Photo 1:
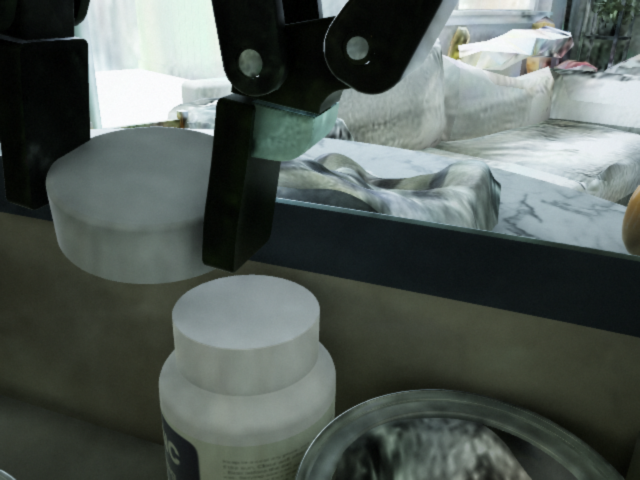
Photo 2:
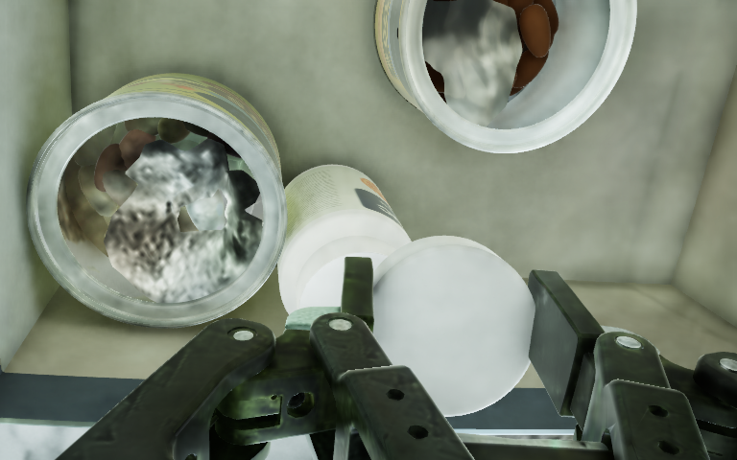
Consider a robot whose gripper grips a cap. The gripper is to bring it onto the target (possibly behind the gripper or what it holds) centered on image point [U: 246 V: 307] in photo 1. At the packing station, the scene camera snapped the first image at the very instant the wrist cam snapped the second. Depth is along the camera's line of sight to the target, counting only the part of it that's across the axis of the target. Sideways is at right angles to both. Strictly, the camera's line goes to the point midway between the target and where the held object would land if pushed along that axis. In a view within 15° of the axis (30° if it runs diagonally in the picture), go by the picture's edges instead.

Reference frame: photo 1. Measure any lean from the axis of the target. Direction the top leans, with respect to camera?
Toward the camera.
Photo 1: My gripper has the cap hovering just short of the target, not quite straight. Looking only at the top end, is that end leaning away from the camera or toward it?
Toward the camera.
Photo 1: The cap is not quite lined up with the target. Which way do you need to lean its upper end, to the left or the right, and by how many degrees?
To the left, 2°
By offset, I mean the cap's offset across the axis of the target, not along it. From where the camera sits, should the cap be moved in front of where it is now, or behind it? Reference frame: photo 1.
behind
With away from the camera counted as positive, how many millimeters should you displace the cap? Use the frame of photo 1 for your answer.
2 mm
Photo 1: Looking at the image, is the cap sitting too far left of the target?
Yes
